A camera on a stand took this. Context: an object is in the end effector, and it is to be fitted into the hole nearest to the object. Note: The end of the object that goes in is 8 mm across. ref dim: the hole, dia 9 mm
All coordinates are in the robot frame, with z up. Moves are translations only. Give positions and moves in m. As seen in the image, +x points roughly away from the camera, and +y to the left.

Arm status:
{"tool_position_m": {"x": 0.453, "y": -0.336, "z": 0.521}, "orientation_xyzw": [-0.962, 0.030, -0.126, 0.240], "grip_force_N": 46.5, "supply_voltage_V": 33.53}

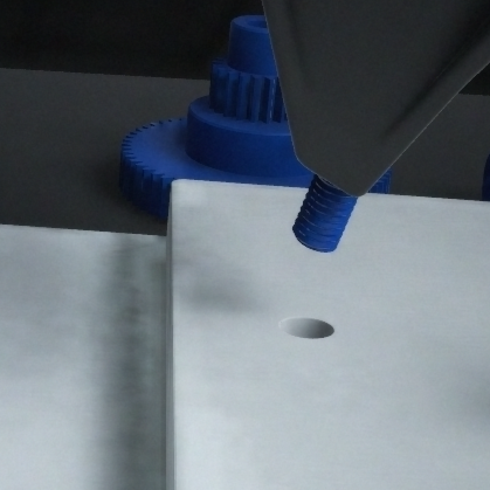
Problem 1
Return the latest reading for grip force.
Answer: 46.5 N

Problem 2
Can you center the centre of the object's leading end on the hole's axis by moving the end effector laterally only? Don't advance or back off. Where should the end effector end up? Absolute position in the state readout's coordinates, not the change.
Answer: {"x": 0.453, "y": -0.336, "z": 0.521}
